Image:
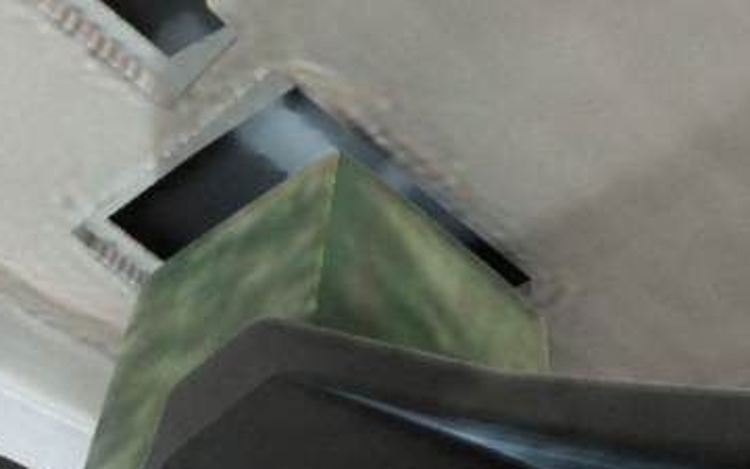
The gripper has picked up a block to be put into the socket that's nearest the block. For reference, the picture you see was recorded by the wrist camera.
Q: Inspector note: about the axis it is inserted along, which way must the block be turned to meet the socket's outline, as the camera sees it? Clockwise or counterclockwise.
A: counterclockwise
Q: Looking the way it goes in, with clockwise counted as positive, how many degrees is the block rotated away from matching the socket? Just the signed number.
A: +2
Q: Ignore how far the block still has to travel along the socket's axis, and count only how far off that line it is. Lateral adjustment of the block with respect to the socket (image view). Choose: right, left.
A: Left
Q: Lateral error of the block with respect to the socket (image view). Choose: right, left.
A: Right
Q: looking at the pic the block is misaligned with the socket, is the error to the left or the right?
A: to the right
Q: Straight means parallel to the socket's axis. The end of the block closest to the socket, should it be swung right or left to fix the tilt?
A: It should be swung right.
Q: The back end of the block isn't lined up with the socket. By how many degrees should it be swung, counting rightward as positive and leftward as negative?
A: -2°
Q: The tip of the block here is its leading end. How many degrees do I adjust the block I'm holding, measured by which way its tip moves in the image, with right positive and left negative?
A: 2°
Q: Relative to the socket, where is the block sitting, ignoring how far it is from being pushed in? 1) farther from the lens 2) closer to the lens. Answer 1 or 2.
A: 2
